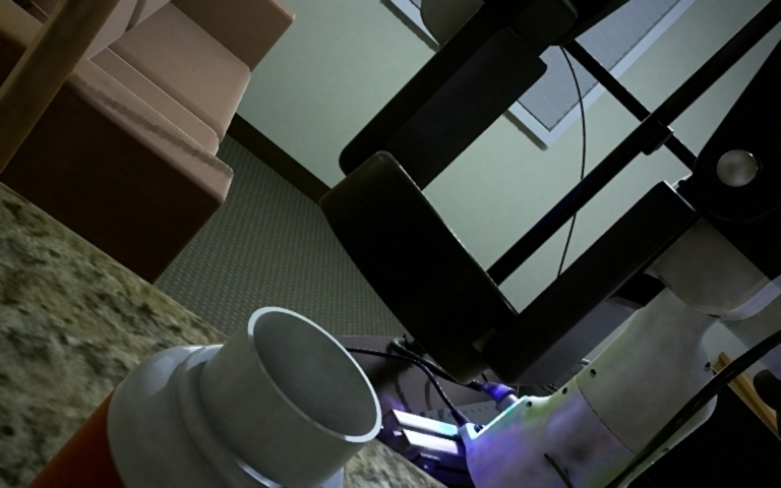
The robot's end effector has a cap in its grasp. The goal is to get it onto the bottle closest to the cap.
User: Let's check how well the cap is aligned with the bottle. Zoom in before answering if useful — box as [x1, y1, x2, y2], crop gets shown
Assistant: [120, 58, 550, 488]
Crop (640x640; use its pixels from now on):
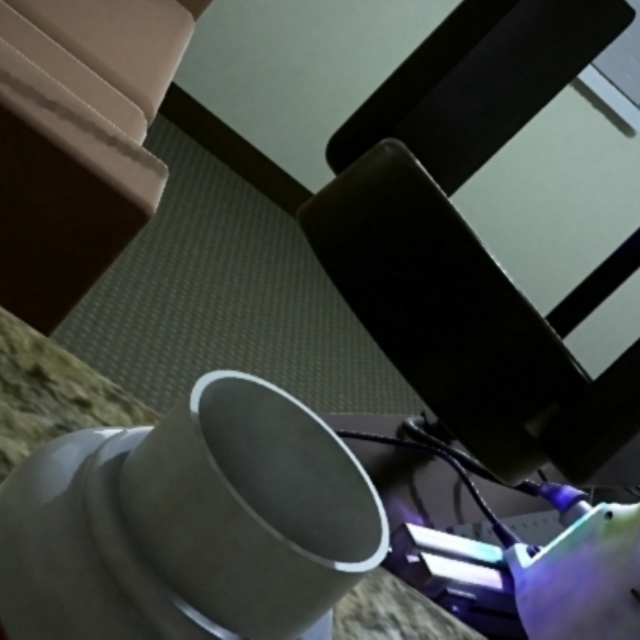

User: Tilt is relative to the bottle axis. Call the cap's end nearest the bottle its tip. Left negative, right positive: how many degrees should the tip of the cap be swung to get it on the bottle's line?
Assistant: 7°

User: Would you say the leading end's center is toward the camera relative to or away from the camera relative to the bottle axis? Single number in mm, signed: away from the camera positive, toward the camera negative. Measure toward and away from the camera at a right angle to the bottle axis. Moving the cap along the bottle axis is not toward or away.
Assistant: -4.2

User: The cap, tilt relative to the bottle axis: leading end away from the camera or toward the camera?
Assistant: Toward

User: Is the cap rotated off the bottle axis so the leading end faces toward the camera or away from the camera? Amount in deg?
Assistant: Toward, 13 degrees

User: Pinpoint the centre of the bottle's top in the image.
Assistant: (293, 465)

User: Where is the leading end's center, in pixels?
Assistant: (405, 347)

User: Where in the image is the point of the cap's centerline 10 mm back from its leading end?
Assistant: (473, 293)

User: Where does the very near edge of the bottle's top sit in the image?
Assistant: (246, 512)

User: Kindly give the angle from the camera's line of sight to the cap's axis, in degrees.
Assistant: 84 degrees

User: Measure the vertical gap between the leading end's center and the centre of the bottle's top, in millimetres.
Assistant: 22.5 mm

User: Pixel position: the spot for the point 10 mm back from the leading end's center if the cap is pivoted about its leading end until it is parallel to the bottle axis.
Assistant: (464, 287)

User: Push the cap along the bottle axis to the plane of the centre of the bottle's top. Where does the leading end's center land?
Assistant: (279, 474)
